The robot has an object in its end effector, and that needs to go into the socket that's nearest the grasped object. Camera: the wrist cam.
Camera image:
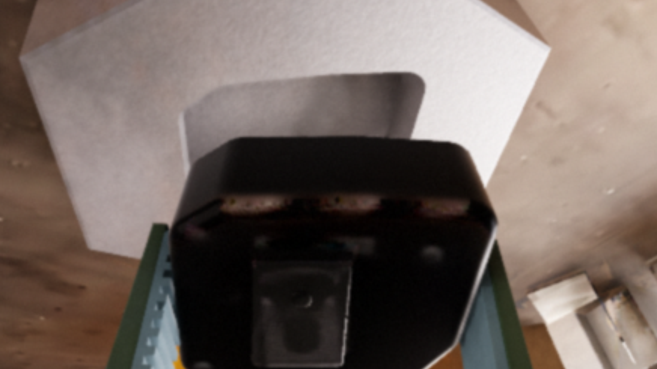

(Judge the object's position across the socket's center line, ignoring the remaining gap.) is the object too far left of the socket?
no
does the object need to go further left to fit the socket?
yes
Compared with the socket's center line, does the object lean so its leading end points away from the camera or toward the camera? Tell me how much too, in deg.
Away, 15°
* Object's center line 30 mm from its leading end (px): (322, 319)
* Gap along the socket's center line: 35 mm
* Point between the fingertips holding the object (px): (324, 259)
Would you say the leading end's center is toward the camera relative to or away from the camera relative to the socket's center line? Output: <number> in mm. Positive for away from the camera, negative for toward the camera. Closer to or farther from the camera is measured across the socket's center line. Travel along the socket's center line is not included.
-5
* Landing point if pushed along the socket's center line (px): (305, 146)
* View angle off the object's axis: 42°
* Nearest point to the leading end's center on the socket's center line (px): (316, 246)
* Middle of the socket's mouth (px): (300, 158)
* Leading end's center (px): (322, 234)
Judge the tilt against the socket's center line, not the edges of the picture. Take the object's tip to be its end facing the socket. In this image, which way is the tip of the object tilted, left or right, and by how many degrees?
Right, 8 degrees
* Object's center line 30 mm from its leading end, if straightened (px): (342, 333)
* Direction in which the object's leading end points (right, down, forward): [-0.01, -0.55, 0.83]
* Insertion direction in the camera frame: [-0.17, -0.73, 0.67]
